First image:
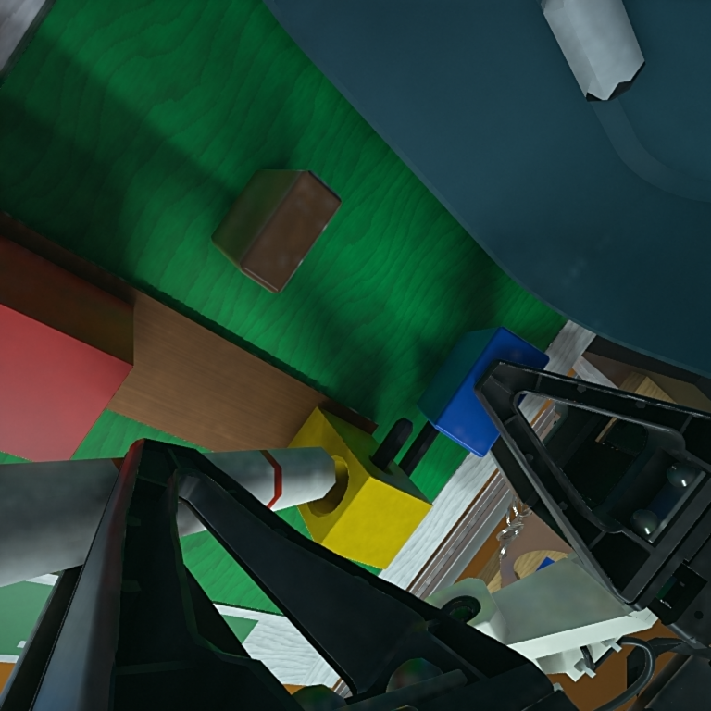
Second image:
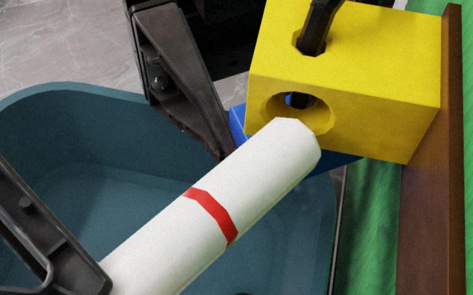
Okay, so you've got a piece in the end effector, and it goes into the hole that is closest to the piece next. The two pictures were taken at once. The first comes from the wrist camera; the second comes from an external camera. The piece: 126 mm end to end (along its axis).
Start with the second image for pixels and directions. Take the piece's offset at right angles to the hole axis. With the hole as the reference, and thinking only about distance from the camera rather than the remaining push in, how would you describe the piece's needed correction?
Closer to the camera
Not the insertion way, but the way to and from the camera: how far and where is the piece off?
2 mm too far from the camera
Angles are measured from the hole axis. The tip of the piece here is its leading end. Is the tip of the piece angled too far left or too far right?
Too far right
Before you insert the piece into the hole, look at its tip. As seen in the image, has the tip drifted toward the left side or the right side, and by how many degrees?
The right side, 32 degrees
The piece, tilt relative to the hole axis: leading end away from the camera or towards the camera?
away
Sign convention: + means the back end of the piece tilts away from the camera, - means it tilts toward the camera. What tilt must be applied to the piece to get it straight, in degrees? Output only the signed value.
+4
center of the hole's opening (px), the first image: [327, 485]
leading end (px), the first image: [315, 471]
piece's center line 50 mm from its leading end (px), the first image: [227, 485]
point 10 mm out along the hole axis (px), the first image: [307, 477]
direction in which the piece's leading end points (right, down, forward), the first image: [0.40, 0.16, 0.90]
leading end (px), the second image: [299, 138]
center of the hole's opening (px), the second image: [297, 115]
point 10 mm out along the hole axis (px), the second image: [292, 142]
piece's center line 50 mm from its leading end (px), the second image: [178, 245]
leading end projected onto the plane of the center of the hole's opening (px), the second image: [302, 121]
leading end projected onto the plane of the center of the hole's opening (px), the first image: [329, 477]
